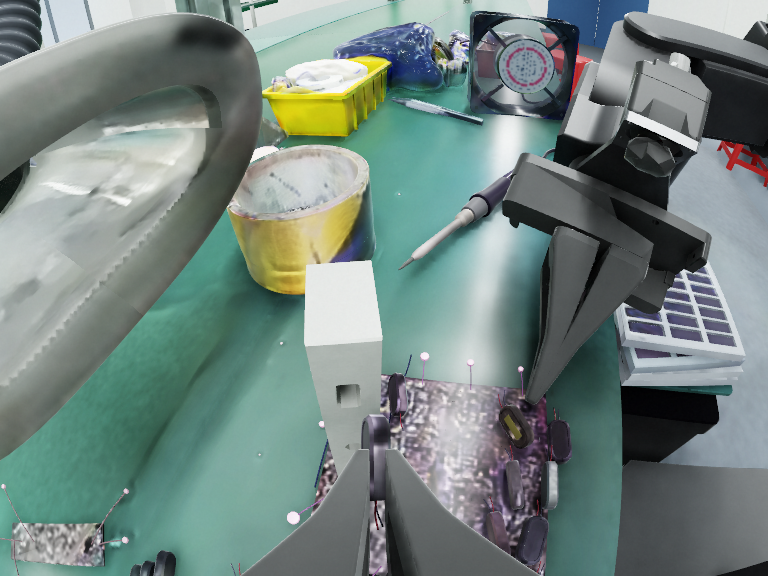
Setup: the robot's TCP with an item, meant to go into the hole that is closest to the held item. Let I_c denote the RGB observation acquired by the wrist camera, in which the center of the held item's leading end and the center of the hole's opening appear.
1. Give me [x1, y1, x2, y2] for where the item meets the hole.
[260, 326, 510, 576]
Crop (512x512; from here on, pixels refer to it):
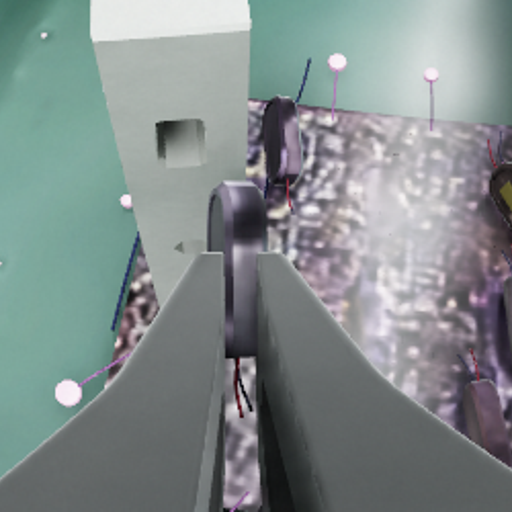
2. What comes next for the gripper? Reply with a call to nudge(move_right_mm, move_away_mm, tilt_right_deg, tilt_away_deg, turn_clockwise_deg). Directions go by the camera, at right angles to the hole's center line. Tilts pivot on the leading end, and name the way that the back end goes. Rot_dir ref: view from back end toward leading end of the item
nudge(-6.2, -1.6, 6, -24, -13)
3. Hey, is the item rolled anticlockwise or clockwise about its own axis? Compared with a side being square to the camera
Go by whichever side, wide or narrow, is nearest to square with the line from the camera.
clockwise
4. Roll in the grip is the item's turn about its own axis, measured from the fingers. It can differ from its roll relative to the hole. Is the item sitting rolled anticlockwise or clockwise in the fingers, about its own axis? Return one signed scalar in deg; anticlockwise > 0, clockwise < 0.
-13.6
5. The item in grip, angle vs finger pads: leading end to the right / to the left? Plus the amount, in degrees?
0.0 degrees
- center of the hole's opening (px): [180, 144]
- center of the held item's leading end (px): [235, 181]
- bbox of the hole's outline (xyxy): [150, 117, 207, 169]
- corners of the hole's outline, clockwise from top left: [150, 122], [205, 117], [207, 165], [158, 169]
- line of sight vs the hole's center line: 61.0 degrees
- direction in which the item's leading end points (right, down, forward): [-0.01, -0.93, 0.36]
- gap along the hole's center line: 5.0 mm
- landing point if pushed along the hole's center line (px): [231, 146]
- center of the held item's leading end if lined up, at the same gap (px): [183, 180]
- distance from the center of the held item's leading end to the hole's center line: 6.4 mm
